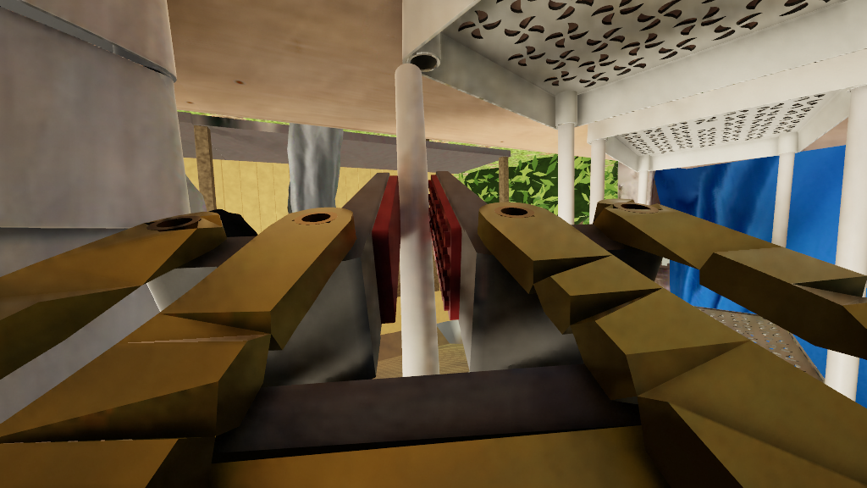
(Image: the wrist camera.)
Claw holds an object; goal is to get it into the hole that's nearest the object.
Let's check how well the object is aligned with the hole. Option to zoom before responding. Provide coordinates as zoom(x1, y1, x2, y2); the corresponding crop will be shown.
zoom(330, 10, 500, 180)
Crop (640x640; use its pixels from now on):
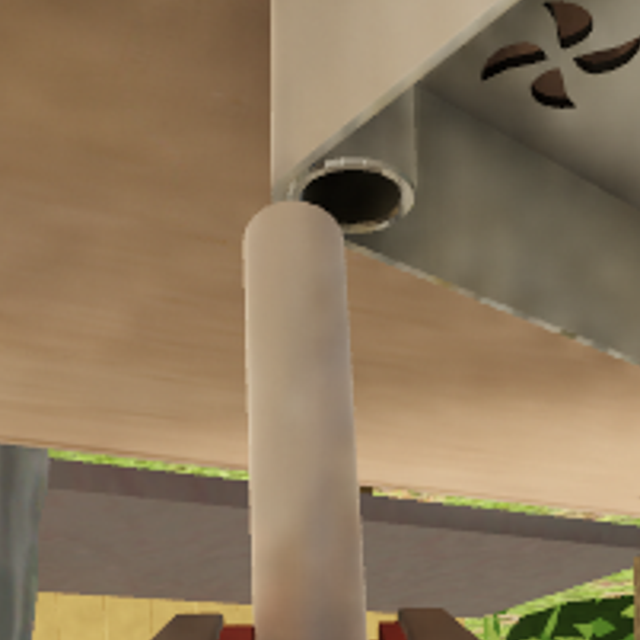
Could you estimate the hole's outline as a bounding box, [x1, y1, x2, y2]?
[303, 170, 401, 226]
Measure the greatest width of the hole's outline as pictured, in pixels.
99 px
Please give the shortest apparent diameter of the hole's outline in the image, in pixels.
56 px
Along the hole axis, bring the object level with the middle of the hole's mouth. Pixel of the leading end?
(291, 178)
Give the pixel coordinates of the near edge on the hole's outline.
(352, 170)
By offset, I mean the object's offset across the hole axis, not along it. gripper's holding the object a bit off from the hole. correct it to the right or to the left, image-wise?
to the right
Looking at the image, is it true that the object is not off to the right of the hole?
Yes
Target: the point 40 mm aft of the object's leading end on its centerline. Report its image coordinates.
(306, 528)
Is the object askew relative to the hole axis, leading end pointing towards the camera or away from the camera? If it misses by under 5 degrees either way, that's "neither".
Away
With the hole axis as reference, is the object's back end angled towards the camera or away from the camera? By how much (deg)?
Towards, 21 degrees
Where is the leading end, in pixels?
(294, 243)
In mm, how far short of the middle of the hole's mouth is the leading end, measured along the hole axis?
8 mm
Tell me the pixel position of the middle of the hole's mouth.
(352, 200)
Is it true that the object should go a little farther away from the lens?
Yes
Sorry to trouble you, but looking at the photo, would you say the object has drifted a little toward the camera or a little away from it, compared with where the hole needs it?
toward
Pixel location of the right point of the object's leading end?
(344, 242)
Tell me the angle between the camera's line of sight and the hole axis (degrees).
62 degrees
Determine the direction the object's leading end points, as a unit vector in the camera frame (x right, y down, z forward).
[-0.06, -0.96, 0.29]
